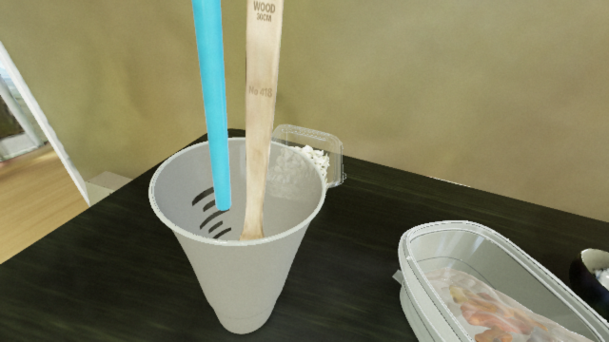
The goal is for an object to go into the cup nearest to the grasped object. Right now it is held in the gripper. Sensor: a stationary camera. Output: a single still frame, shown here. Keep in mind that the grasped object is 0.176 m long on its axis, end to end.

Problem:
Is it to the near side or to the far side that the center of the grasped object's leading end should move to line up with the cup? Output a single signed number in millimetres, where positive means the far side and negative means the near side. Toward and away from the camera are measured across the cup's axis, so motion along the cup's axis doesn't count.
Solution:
27
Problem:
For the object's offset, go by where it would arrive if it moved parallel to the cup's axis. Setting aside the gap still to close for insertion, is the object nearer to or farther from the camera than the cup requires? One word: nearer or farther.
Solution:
nearer
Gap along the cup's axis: 2 mm
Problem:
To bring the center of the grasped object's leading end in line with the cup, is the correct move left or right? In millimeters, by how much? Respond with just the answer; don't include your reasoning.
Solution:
Right, 12 mm
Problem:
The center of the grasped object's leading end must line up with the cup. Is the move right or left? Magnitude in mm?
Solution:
Right, 12 mm
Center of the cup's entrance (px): (246, 174)
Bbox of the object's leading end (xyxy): [216, 200, 231, 211]
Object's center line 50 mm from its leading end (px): (215, 106)
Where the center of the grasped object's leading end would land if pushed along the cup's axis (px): (224, 208)
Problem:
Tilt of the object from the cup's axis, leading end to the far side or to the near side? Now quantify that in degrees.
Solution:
Far side, 1°
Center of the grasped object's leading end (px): (223, 206)
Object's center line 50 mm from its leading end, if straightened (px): (215, 105)
